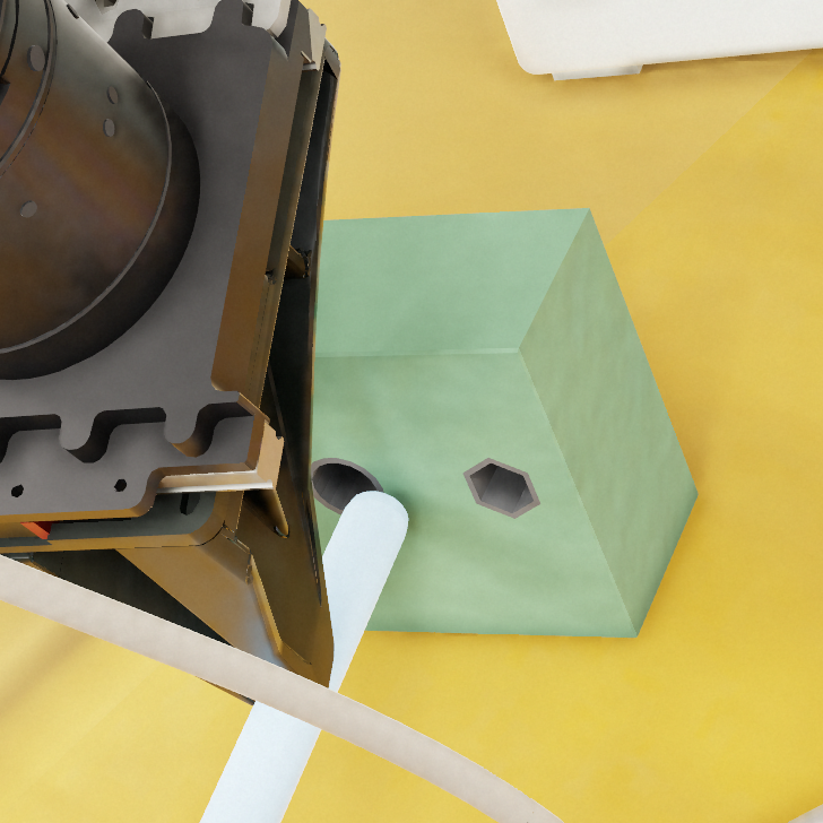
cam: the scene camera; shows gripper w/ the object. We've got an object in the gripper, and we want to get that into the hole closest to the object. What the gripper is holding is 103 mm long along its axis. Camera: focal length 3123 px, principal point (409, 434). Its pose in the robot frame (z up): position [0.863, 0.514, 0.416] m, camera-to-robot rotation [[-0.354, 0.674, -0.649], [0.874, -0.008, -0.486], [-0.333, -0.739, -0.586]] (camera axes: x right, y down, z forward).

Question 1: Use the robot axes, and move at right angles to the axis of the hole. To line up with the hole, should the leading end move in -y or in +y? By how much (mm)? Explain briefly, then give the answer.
Move right ≈ -8.4 mm, along [0.00, 0.77, -0.64]
Move away from the camera ≈ 3.7 mm, along [0.00, -0.64, -0.77]
y: -8.4 × 0.77 + 3.7 × -0.64 = -8.8 mm
Final answer: 8.8 mm -y
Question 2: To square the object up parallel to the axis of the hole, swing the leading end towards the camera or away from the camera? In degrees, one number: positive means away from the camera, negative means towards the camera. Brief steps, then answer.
Leading end at (380, 509)
50 mm back along its center line: (298, 692)
If it were straight, that would be at (286, 690)
The difference has a component of 4.4 px towards the camera
At about 3.05 px/mm, that's 4.4 / 3.05 = 1.4 mm
Its tail end leans asin(1.4 / 50) = 2° that way, so its leading end points away from the camera
Final answer: -2
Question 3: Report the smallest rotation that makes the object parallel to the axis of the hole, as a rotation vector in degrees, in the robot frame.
[0, 0, -3]
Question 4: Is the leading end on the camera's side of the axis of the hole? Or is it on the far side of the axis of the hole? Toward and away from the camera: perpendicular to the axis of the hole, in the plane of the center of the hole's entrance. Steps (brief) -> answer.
Leading end at (380, 509), hole at (345, 488)
Gap along the axis ≈ 3.7 mm
Pushed straight in, it lands at (387, 497)
Its miss has a component of 11.7 px towards the camera
Scale that way ≈ 3.12 px/mm
Offset = 11.7 / 3.12 = 3.7 mm
Final answer: Camera's side
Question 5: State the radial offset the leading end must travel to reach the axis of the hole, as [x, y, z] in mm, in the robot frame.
[0.0, -8.8, 2.5]
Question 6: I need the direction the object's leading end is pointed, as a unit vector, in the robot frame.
[-1.00, -0.05, 0.01]
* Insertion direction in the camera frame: [0.35, -0.67, 0.65]
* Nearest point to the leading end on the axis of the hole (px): (338, 500)
